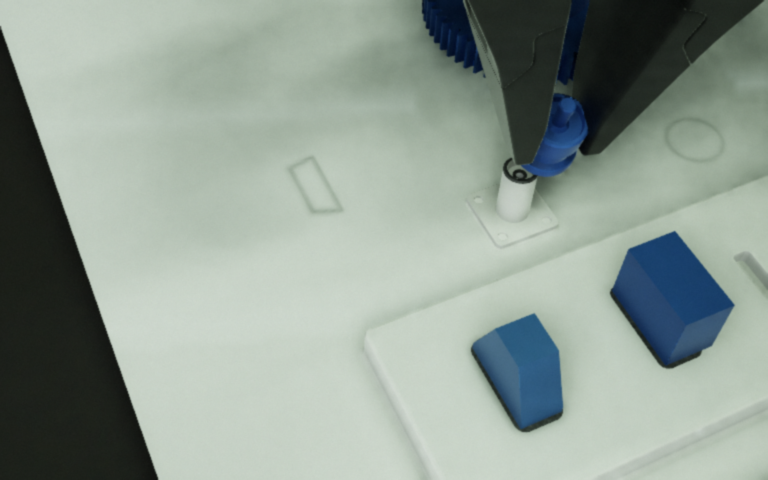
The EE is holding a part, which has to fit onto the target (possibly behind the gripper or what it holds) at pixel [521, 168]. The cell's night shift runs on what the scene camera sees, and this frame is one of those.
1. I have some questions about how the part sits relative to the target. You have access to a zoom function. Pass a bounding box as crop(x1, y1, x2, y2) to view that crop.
crop(430, 20, 650, 240)
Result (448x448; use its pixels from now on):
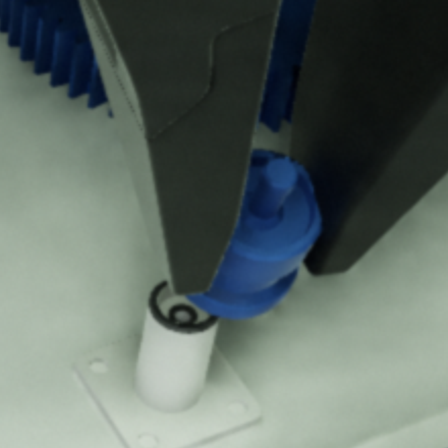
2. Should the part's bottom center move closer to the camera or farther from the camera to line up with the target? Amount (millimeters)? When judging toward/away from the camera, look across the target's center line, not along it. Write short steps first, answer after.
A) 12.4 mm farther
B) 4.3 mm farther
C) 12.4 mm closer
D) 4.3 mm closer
Bottom at (231, 262), target at (185, 302)
Gap along the axis ≈ 3.5 mm
Pushed straight on, it lands at (226, 283)
Its miss has a component of 27.5 px farther from the camera
Scale that way ≈ 6.44 px/mm
Offset = 27.5 / 6.44 = 4.3 mm
So: D
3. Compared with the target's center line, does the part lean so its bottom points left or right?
left
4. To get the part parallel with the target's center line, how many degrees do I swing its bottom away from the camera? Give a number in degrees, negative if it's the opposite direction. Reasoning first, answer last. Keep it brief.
If it were straight, the part would be seen about 43° from end-on
It's seen about 29° from end-on
Its rear end leans 43 - 29 = 14° closer to the camera, so its bottom points farther from the camera
So: -14
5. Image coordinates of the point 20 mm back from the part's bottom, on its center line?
(274, 180)
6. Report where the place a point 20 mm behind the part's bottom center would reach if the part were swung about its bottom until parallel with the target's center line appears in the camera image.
(260, 138)
